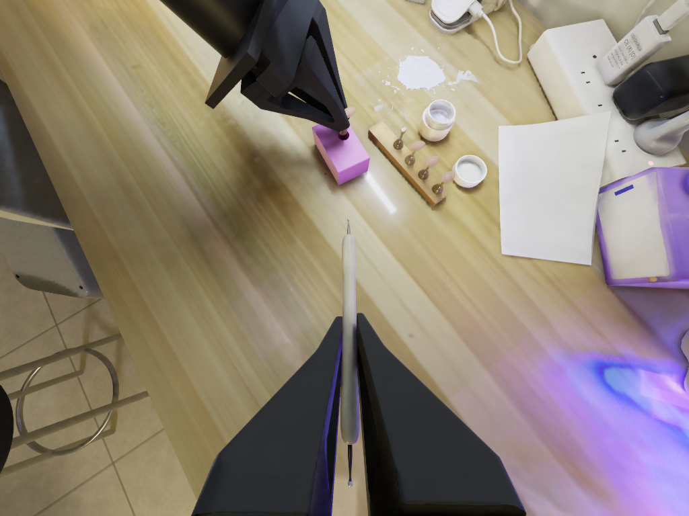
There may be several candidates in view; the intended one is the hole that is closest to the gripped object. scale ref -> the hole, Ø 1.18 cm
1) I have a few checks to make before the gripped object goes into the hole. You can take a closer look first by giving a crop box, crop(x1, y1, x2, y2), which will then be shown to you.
crop(290, 70, 390, 170)
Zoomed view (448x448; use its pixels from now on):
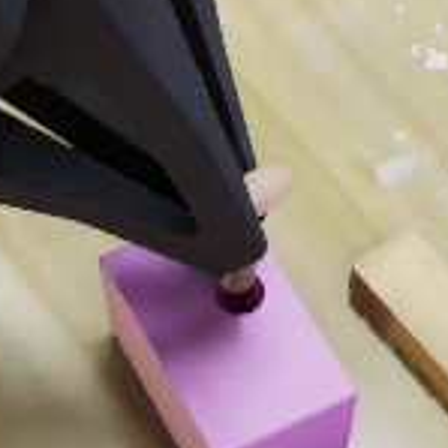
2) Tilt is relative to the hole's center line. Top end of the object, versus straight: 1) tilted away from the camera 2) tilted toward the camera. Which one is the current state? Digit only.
2
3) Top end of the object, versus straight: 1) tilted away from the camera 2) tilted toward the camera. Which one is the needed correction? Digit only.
1
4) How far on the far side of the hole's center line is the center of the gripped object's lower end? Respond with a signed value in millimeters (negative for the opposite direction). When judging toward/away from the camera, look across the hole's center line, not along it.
+3.2
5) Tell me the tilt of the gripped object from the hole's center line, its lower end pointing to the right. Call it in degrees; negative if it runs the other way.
-13
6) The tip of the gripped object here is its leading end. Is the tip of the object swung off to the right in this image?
No.
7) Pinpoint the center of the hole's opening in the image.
(239, 292)
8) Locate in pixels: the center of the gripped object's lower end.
(231, 270)
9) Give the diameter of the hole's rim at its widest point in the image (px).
51
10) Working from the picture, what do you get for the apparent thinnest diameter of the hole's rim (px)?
45
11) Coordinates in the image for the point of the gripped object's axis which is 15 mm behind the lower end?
(246, 223)
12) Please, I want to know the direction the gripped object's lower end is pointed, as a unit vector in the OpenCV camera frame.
[-0.24, 0.11, 0.96]
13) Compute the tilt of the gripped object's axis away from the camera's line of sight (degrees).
38
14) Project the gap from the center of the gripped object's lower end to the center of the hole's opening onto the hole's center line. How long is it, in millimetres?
2.8 mm
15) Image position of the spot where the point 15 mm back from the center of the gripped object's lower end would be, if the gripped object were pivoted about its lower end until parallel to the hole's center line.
(230, 218)
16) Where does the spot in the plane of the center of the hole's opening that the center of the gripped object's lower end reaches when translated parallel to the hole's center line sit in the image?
(231, 280)
